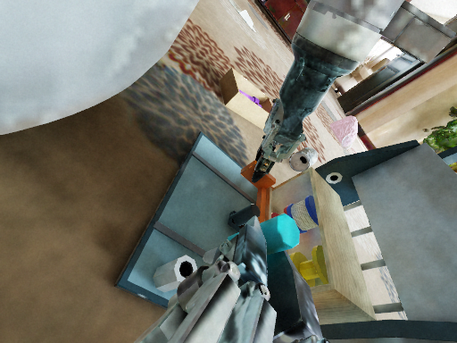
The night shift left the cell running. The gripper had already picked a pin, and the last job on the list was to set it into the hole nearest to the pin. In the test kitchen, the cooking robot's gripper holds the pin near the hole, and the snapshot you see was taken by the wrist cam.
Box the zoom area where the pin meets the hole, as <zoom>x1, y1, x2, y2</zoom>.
<zoom>150, 220, 250, 320</zoom>
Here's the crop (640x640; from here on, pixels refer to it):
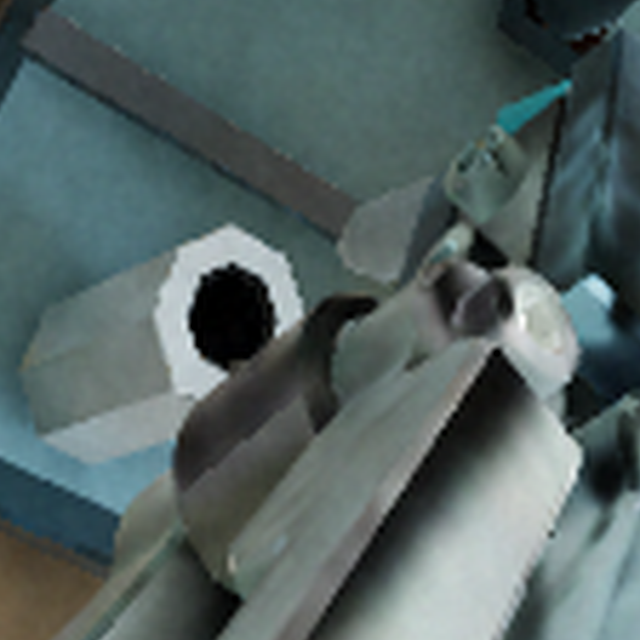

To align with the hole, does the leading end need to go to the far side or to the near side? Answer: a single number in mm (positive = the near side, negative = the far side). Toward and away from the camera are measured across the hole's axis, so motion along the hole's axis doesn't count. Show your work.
Leading end at (356, 247), hole at (233, 318)
Gap along the axis ≈ 24.2 mm
Pushed straight in, it lands at (246, 292)
Its miss has a component of 19.7 px to the far side
Scale that way ≈ 6.5 px/mm
Offset = 19.7 / 6.5 = 3.0 mm
So: 3.0

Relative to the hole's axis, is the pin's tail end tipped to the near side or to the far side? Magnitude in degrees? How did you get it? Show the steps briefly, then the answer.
If it were straight, the pin would be seen about 40° from end-on
It's seen about 31° from end-on
Its tail end leans 40 - 31 = 9° to the near side, so its leading end points to the far side
So: near side, 9°

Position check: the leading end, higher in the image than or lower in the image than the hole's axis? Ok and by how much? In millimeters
higher, 2.3 mm

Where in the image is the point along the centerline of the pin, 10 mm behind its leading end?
(398, 233)

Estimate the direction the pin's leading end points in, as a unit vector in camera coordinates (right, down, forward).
[-0.57, 0.45, 0.68]

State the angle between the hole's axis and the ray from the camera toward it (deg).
35°

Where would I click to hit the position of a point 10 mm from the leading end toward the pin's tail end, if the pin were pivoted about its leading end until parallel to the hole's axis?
(407, 227)
